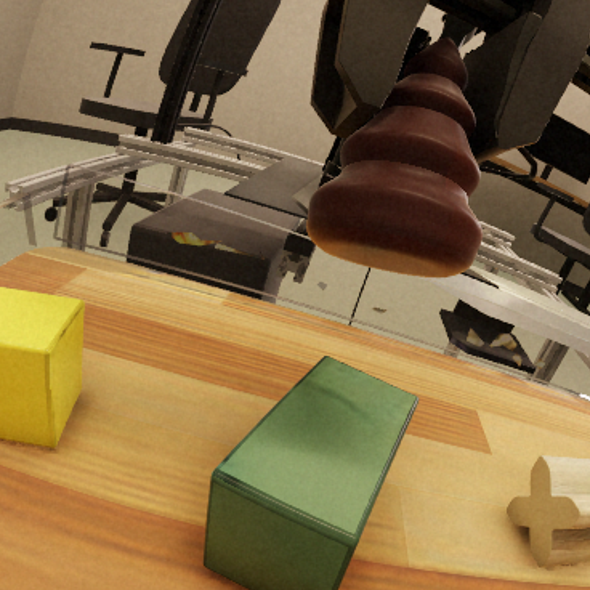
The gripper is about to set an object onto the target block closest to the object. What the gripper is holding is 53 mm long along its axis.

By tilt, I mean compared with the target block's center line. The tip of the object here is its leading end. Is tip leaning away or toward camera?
toward
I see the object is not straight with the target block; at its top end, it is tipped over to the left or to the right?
It is tipped to the left.
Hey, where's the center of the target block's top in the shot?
[336, 425]
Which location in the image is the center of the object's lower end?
[385, 261]
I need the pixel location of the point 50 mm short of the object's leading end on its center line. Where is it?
[445, 46]
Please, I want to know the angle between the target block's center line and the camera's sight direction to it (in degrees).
55.6°
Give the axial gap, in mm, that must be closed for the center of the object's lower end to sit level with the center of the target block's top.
38.8 mm
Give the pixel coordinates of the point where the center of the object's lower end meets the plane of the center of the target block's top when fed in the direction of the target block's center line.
[327, 423]
